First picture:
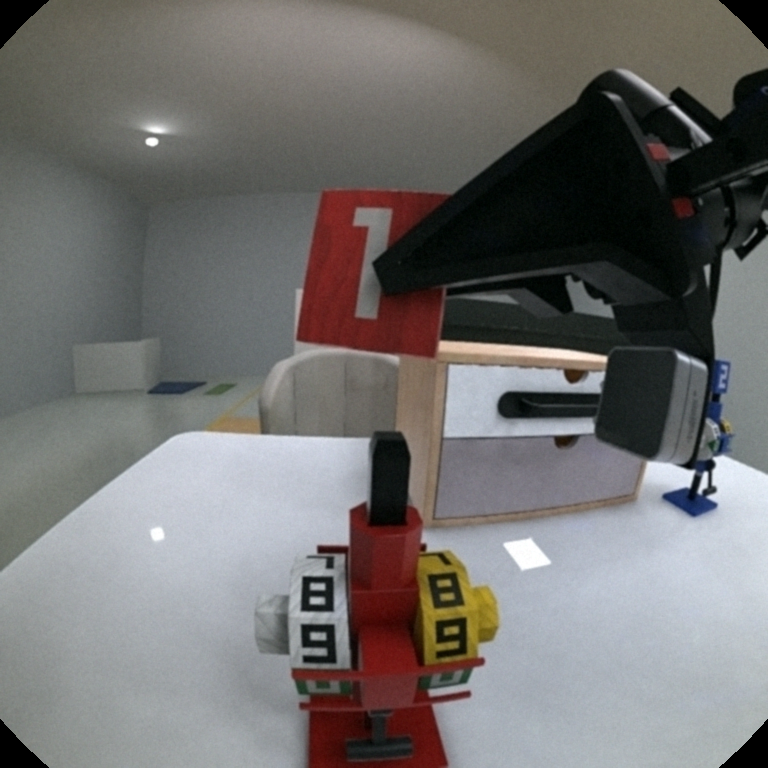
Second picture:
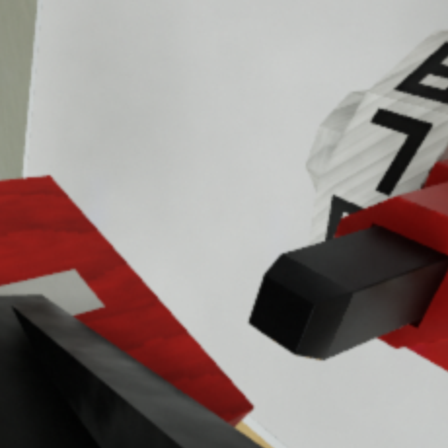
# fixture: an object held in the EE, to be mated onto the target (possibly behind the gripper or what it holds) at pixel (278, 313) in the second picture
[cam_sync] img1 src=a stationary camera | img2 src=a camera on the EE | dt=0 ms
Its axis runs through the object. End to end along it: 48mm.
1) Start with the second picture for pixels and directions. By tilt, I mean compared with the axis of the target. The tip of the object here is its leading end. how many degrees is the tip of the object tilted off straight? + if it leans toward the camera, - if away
-8°

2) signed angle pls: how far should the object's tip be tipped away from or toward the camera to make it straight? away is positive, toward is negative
-8°

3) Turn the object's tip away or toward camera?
toward

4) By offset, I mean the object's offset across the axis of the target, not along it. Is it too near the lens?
No

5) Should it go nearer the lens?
Yes

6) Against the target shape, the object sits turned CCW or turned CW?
CW

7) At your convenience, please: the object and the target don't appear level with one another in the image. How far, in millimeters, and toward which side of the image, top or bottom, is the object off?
Toward the top, 6.0 mm

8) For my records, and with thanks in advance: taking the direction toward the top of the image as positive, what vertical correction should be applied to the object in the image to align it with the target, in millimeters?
-6.0 mm
